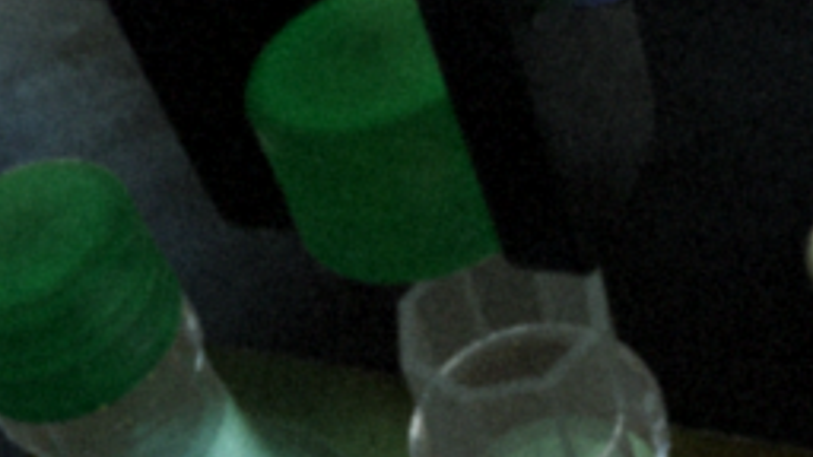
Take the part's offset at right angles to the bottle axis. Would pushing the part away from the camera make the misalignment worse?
Yes

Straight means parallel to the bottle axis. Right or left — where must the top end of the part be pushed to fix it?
It must be pushed to the right.

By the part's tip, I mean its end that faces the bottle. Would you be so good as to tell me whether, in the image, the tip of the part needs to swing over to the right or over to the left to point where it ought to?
It needs to swing 2° over to the left.

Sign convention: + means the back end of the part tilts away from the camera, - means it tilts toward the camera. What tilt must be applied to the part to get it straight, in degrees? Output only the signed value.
-3

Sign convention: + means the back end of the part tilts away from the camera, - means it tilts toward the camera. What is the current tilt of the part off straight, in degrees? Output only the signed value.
+3

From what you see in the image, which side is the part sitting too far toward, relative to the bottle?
The left

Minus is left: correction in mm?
2.5 mm
